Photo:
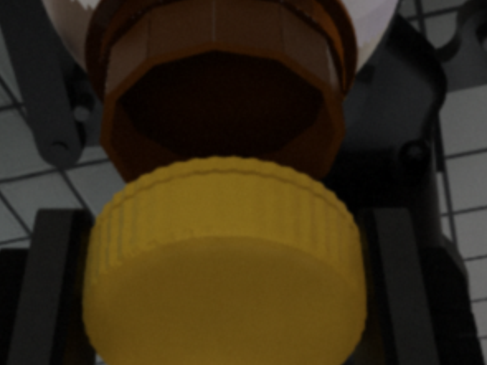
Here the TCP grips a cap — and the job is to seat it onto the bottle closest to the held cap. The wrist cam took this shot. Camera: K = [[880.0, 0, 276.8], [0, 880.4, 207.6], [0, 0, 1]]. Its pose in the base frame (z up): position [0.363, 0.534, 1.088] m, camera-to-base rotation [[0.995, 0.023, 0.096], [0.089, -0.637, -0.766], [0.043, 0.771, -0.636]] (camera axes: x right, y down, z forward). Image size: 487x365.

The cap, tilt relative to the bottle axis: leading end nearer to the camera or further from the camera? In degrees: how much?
6° further
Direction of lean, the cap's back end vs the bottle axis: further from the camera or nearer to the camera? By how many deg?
6° nearer
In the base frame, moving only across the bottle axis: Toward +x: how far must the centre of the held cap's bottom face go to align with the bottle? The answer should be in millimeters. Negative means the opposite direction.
-1.1
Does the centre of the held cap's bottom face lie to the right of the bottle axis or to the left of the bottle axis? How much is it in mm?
0.3 mm right
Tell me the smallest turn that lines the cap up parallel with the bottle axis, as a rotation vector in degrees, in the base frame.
[6, 1, 0]
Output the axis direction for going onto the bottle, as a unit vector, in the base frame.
[0.00, 0.00, -1.00]
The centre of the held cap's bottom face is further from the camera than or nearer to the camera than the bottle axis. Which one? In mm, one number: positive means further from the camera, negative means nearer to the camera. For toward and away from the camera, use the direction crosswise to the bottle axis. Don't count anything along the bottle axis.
15.9
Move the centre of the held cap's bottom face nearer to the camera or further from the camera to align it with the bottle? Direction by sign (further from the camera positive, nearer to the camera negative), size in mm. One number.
-15.9
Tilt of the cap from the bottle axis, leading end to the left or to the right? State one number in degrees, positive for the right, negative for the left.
1
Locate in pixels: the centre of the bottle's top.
(222, 137)
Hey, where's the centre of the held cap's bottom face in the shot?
(226, 257)
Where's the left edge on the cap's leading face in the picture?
(89, 257)
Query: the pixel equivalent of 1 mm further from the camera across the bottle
5.0
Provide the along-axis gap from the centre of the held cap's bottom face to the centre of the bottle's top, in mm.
8.8
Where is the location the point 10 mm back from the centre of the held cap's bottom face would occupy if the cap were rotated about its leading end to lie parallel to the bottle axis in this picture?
(226, 315)
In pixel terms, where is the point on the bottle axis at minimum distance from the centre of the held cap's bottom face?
(223, 185)
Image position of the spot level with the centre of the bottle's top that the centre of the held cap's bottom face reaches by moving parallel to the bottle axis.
(225, 210)
